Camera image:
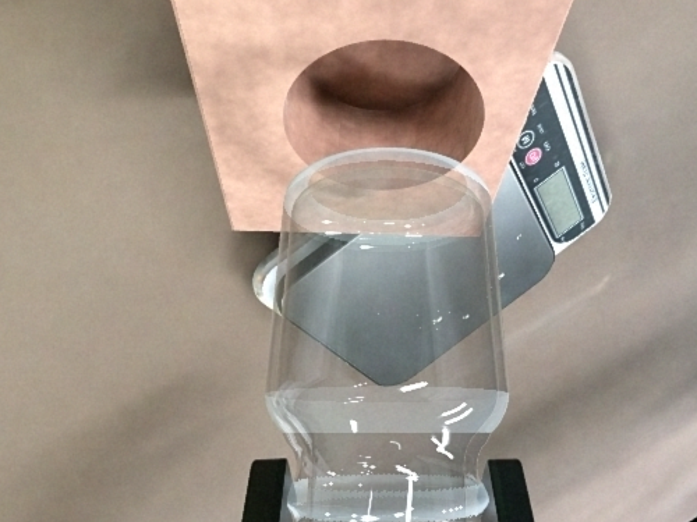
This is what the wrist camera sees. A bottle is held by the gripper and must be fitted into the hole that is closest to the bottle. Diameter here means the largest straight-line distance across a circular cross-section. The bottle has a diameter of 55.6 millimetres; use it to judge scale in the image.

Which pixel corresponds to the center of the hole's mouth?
[384, 126]
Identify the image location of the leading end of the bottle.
[388, 190]
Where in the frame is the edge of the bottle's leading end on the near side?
[385, 142]
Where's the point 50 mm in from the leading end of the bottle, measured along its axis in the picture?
[387, 382]
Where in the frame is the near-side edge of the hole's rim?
[381, 39]
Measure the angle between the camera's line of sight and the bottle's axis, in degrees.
64°
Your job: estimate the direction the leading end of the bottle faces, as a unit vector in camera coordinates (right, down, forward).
[0.00, -0.90, 0.43]
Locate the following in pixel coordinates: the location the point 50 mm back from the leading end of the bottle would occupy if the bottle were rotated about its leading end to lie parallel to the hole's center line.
[394, 370]
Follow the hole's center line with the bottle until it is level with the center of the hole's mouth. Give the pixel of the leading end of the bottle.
[386, 148]
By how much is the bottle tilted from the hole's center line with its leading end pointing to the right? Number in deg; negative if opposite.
2
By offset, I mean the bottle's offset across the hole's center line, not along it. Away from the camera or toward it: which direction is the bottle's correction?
Toward the camera.
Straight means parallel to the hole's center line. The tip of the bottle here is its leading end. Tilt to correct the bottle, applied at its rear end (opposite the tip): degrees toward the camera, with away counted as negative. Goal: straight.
14°
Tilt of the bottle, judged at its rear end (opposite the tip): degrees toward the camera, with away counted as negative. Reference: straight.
-14°
